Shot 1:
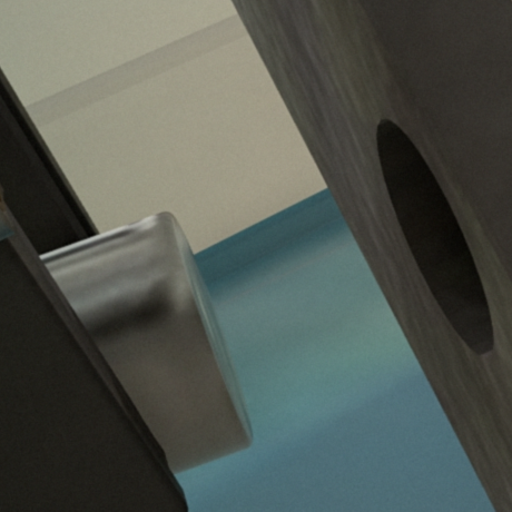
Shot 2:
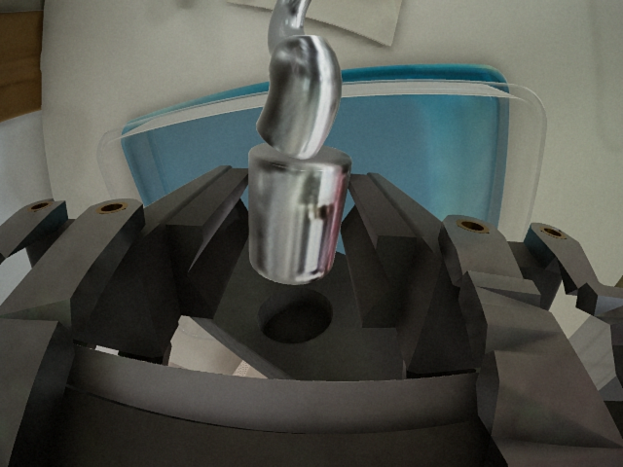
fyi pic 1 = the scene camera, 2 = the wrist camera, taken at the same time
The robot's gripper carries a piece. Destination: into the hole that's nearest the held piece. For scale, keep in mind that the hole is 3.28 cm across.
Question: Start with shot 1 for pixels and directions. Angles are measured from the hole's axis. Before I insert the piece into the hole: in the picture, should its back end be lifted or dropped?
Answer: Dropped
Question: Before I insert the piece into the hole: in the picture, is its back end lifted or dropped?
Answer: Lifted
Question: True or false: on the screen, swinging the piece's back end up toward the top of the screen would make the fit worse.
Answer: True
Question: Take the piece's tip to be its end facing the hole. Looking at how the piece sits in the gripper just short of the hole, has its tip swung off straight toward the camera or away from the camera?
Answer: Its tip has swung 10° toward the camera.
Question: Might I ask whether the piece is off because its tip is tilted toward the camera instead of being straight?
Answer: Yes
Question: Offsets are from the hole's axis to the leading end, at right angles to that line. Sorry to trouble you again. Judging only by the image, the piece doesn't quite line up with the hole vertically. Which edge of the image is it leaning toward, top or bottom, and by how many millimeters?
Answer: Top, 1 mm
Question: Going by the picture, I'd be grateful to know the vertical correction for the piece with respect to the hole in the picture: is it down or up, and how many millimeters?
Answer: Down, 1 mm
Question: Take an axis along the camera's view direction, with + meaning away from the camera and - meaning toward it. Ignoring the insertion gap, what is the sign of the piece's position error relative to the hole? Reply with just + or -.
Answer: +
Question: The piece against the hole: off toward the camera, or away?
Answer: away
